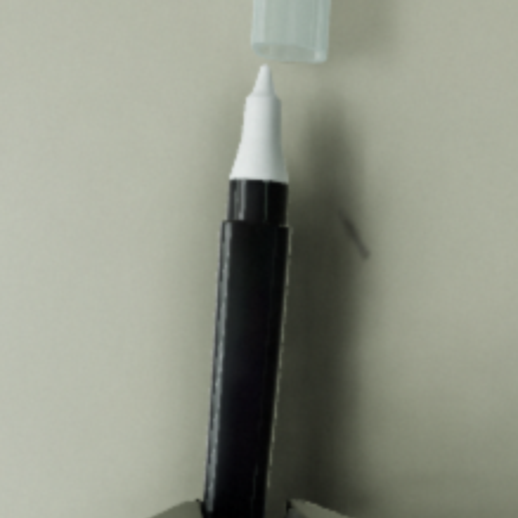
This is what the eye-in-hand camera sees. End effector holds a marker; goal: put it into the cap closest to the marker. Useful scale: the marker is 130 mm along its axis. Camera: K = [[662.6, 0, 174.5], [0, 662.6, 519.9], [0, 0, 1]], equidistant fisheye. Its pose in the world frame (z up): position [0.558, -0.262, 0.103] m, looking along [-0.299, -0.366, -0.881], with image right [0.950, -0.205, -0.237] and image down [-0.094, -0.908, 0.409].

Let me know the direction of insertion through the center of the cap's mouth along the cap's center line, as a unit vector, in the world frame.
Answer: [0.27, 0.96, 0.01]
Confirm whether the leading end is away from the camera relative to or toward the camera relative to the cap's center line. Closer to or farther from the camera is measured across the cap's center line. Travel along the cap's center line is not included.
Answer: toward
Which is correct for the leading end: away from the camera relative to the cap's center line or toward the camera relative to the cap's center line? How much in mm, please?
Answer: toward, 2.2 mm
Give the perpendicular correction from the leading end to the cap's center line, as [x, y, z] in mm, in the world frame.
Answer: [2.9, -0.8, -2.6]
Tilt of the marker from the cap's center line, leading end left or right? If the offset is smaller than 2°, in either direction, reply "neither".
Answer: neither
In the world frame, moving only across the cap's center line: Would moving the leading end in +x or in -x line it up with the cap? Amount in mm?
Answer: +x, 2.9 mm
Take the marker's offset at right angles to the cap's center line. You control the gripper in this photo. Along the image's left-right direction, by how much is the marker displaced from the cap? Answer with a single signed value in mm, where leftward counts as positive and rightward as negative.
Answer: +3.2 mm
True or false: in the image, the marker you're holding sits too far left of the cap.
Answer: True
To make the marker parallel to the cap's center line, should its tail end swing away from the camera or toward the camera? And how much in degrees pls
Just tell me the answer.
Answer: away, 1.3°
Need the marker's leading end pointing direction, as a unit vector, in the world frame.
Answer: [0.25, 0.97, -0.01]
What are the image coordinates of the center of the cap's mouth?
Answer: (289, 52)
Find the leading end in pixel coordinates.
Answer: (265, 64)
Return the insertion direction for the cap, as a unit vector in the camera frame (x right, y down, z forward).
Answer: [0.06, -0.90, -0.44]
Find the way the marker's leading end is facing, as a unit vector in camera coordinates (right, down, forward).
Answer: [0.05, -0.91, -0.42]
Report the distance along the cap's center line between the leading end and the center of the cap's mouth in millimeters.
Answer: 2.7 mm
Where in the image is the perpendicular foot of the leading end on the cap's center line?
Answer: (288, 70)
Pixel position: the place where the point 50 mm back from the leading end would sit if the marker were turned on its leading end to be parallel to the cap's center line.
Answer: (237, 403)
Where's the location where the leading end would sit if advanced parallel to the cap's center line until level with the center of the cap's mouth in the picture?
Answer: (266, 46)
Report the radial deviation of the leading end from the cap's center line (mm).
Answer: 3.9 mm
